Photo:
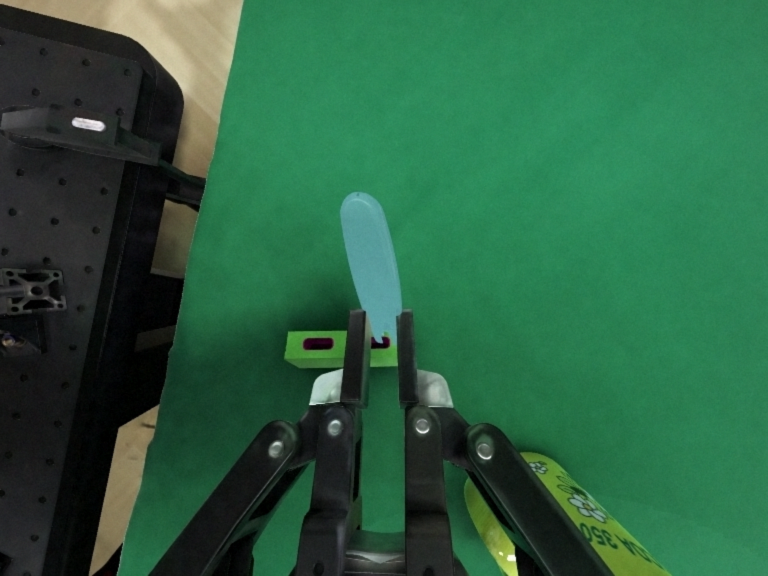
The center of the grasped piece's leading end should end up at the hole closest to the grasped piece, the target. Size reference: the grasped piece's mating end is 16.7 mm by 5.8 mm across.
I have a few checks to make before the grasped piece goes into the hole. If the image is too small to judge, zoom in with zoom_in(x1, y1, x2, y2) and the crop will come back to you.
zoom_in(340, 280, 440, 380)
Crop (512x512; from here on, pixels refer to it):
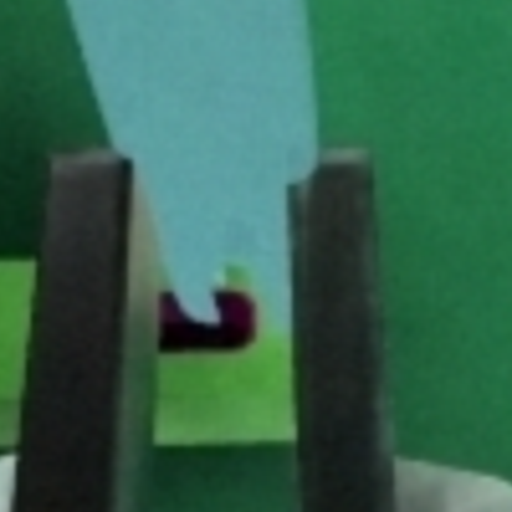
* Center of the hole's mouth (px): (179, 321)
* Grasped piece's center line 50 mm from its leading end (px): (217, 155)
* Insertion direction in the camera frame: [-0.02, 0.45, 0.89]
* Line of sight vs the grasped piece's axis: 15°
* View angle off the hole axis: 14°
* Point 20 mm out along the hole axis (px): (177, 276)
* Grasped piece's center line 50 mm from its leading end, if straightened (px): (270, 147)
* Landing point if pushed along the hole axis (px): (245, 327)

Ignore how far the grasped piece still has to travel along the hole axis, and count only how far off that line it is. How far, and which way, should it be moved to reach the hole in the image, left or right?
8 mm left

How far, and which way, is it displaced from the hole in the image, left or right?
8 mm right

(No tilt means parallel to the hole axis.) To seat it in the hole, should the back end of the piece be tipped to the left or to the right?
right

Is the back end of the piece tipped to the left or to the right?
left

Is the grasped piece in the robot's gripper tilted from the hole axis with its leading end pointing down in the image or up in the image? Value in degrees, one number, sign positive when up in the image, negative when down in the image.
+1

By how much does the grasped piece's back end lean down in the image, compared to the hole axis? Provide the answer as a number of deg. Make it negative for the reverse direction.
+1

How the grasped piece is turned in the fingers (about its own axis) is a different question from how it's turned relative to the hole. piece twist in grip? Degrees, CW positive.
+10°

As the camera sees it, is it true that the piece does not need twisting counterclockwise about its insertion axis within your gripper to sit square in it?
No

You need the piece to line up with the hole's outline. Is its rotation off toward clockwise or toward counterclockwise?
It's off toward clockwise.

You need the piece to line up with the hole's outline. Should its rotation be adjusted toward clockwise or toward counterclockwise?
It should be adjusted toward counterclockwise.
